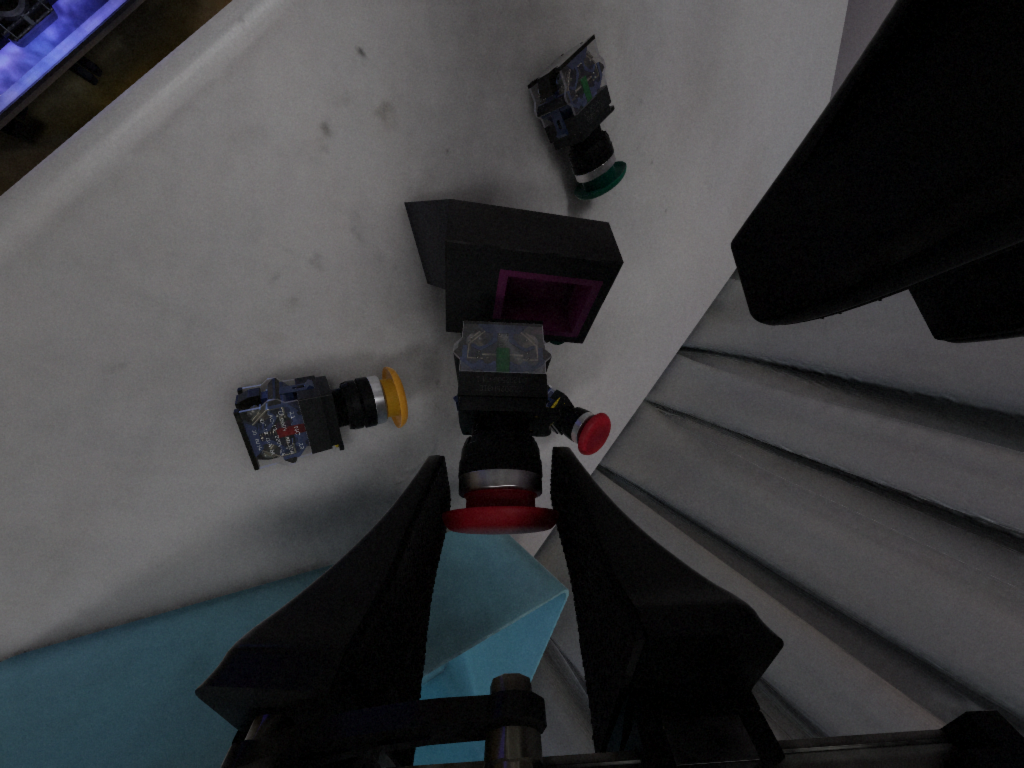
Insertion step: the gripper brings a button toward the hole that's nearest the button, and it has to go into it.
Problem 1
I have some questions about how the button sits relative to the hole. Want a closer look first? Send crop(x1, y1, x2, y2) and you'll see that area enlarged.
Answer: crop(370, 200, 750, 580)
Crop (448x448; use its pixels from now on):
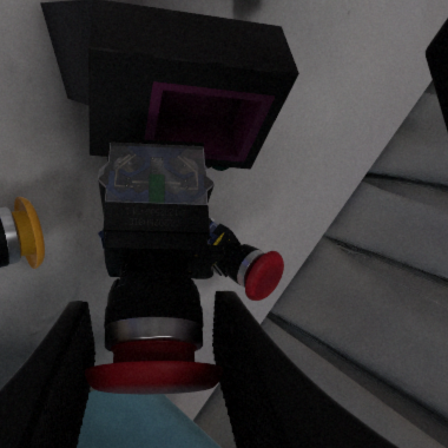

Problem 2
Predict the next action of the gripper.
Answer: Swing the button's back end 2 deg right and 6 deg towards the camera, pivoting on its leading end. Turn it 5 deg clockwise, as seen from its back end. Shift the button 20 mm right and 2 mm away from the camera. Then slide it straight in.

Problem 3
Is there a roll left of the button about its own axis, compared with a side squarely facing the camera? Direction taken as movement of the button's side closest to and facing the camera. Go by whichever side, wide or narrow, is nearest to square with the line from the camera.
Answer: No

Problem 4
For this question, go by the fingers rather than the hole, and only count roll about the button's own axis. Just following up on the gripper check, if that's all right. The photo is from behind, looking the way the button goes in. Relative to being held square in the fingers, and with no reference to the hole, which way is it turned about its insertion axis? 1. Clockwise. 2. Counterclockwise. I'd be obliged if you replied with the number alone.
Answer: 1

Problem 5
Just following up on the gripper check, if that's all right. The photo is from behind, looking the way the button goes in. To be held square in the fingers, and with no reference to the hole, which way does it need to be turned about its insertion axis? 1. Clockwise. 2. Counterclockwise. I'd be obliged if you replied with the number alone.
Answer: 2
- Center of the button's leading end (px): (155, 165)
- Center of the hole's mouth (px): (204, 126)
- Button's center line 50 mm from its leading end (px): (153, 297)
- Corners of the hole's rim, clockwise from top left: (162, 90), (262, 101), (237, 156), (152, 148)
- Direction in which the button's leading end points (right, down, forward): [-0.01, -0.88, 0.47]
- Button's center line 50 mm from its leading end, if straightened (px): (157, 290)
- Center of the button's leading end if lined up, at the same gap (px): (208, 165)
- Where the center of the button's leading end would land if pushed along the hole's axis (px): (154, 126)
